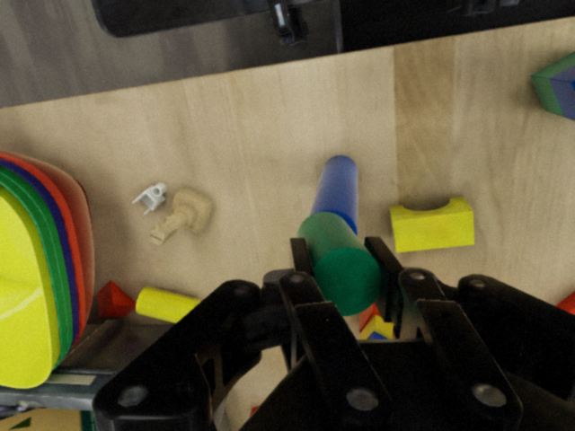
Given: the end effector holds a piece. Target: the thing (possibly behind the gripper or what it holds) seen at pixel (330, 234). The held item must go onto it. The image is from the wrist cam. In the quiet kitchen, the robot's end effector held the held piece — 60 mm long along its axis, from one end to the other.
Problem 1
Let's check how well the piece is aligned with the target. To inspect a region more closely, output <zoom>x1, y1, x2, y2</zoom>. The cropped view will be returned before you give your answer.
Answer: <zoom>200, 160, 400, 360</zoom>
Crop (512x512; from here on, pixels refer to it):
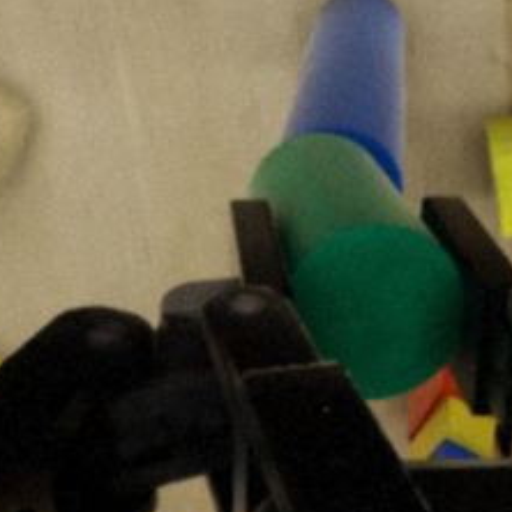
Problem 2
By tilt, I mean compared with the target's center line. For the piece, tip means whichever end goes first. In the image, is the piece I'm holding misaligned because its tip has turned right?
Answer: No
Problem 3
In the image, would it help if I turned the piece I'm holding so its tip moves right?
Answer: Yes
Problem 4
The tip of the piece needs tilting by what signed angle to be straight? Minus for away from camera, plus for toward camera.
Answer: +12°
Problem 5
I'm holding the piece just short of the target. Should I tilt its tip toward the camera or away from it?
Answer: Toward the camera.
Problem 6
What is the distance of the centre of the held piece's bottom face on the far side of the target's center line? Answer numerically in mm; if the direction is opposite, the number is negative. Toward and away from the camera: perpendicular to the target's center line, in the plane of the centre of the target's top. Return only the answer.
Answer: -1
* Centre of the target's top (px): x=334, y=189
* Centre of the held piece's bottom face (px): x=316, y=198
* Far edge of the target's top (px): x=324, y=247
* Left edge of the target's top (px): x=268, y=177
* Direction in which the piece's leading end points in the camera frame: [-0.06, -0.25, 0.97]
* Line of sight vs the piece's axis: 20 deg
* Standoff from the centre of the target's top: 6 mm
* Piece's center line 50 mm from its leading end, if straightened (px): x=289, y=335
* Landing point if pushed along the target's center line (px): x=318, y=184
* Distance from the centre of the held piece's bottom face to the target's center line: 4 mm
